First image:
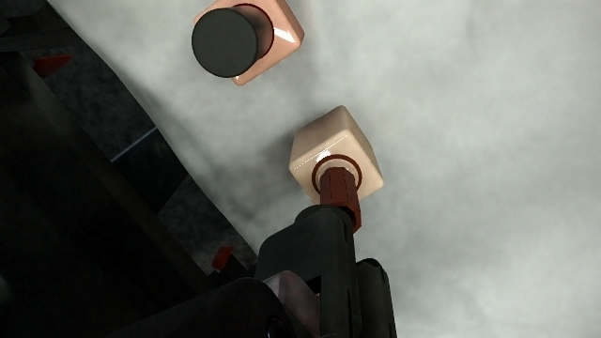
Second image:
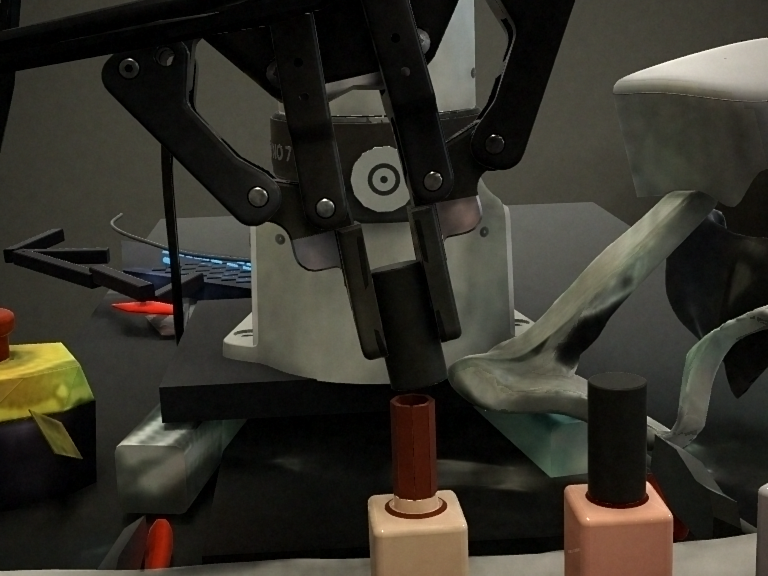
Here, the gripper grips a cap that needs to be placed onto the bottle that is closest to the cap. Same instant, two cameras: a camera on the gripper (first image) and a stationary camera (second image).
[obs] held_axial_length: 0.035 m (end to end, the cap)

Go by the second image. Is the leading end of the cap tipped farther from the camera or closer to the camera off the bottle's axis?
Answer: Closer
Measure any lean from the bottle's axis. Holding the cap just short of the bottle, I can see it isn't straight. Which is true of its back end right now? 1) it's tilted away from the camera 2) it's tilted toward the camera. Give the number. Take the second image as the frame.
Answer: 1
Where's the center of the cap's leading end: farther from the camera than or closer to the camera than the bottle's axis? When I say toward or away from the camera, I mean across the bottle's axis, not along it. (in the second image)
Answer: Farther
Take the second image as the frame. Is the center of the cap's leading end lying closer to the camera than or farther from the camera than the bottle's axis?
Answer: Farther
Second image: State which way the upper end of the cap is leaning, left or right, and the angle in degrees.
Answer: Left, 11 degrees
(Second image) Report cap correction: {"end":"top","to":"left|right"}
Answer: {"end":"top","to":"right"}
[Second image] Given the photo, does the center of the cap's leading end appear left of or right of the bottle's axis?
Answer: Right
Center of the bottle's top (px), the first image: (340, 220)
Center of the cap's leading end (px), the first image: (322, 226)
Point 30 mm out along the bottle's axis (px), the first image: (346, 282)
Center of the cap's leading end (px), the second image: (420, 382)
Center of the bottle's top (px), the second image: (412, 400)
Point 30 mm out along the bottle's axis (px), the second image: (408, 298)
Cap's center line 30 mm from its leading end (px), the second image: (396, 281)
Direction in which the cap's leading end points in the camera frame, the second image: [0.22, 0.97, 0.11]
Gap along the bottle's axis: 4 mm
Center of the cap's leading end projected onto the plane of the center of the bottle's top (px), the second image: (420, 394)
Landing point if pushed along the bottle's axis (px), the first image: (322, 220)
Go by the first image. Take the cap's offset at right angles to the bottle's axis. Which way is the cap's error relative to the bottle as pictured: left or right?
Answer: Left
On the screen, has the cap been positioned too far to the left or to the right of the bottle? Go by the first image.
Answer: It has been positioned too far to the left.
